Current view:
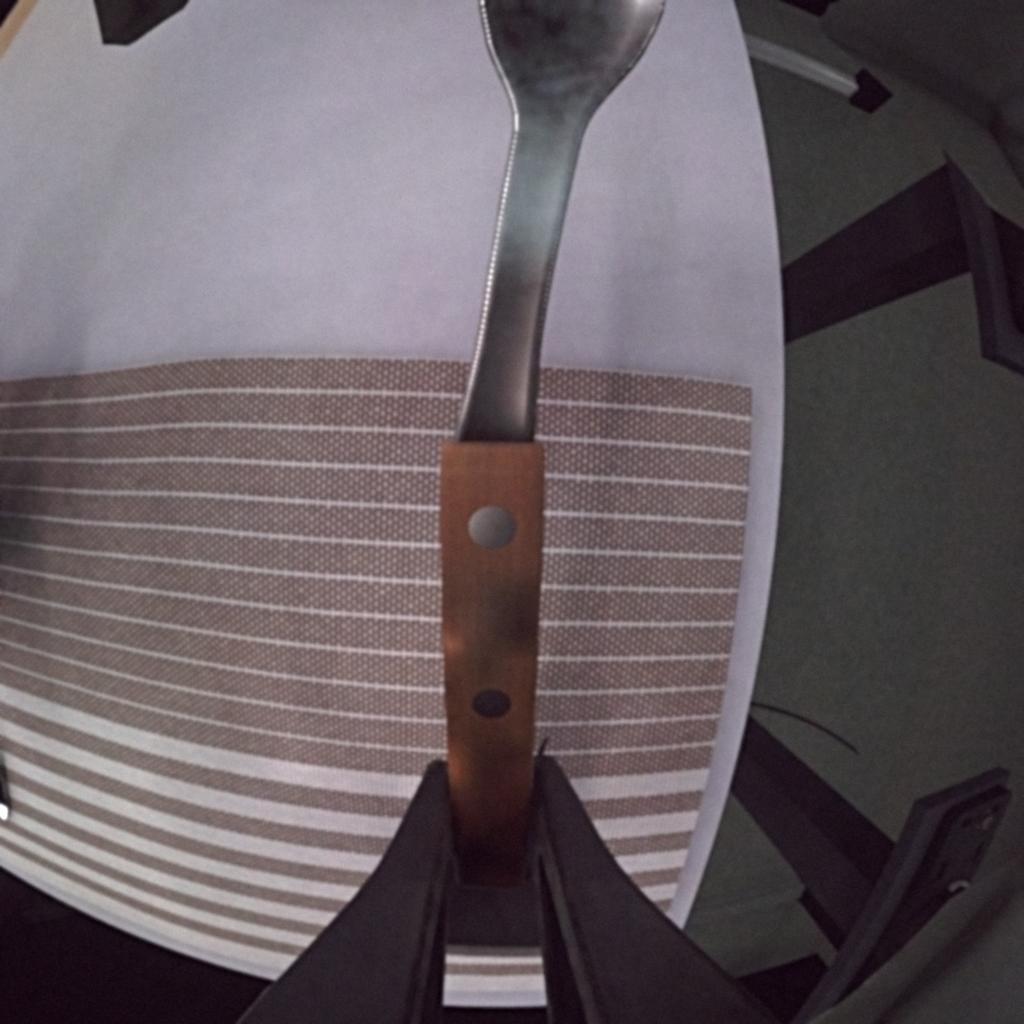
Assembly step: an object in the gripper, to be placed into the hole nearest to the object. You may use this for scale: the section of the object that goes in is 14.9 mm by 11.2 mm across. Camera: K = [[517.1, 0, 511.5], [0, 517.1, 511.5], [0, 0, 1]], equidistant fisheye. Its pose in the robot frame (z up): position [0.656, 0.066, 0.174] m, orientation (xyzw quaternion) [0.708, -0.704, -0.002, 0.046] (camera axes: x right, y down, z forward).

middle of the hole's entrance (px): (500,858)
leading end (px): (490,871)
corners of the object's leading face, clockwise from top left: (461,851), (521,853), (522,891), (458,888)
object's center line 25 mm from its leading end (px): (492,811)
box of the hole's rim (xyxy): [467, 836, 532, 881]
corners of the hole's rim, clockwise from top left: (469,836), (531,837), (532,881), (467,880)
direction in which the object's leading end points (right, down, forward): [-0.04, 0.93, 0.36]
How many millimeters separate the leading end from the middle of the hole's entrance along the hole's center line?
Unclear when looking along the axis: probably 9 to 24 mm. A look from the side would settle it.
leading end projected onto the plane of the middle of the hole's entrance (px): (490,884)
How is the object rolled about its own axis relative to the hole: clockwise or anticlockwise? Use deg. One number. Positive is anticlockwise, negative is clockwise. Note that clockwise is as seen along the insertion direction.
0
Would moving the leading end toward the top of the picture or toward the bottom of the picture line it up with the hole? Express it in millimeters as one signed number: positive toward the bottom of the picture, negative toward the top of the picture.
-7.2
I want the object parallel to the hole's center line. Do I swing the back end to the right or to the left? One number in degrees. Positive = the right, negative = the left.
0
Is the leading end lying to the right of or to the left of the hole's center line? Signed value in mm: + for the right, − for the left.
-2.4
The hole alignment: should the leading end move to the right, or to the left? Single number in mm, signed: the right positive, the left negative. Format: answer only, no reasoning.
+2.4
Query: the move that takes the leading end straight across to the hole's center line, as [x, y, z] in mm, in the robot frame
[3.9, -2.7, -5.9]
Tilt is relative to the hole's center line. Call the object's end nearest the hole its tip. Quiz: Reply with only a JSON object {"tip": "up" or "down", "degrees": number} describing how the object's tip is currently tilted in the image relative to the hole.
{"tip": "down", "degrees": 15}
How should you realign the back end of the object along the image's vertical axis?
Tilt it down
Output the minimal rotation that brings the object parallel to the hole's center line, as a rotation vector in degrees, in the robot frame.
[0, -15, 1]
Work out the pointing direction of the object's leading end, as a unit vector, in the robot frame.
[-0.95, 0.01, -0.30]
